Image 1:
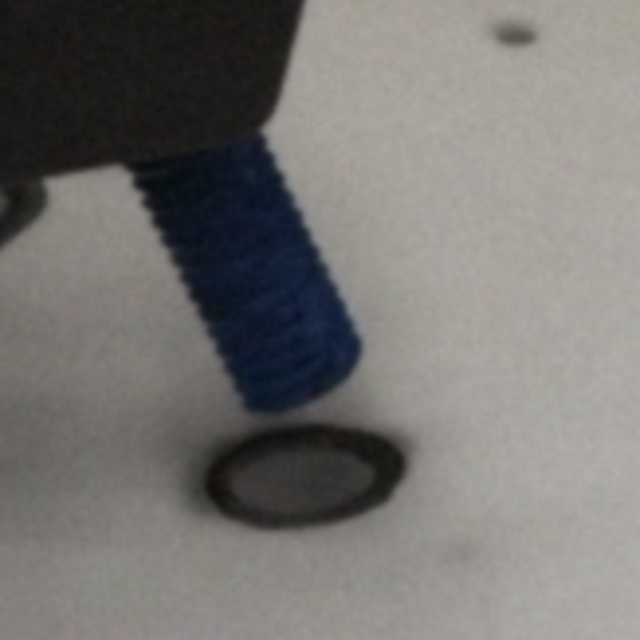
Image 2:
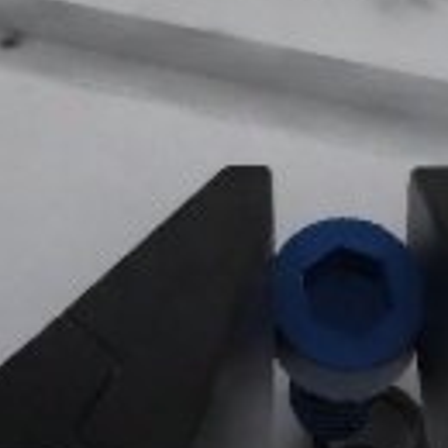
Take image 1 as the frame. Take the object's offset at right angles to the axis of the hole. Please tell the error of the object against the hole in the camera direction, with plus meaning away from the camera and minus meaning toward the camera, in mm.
+4.1 mm

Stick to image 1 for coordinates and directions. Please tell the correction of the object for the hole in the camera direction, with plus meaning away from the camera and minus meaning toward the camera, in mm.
-4.1 mm

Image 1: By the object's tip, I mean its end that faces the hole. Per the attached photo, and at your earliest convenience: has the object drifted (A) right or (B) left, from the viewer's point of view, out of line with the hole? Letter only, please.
A

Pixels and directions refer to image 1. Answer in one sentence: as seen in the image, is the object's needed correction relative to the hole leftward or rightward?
Its needed correction is leftward.

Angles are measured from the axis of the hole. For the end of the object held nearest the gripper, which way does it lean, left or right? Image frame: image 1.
left

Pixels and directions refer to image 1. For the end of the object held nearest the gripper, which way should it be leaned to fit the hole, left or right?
right
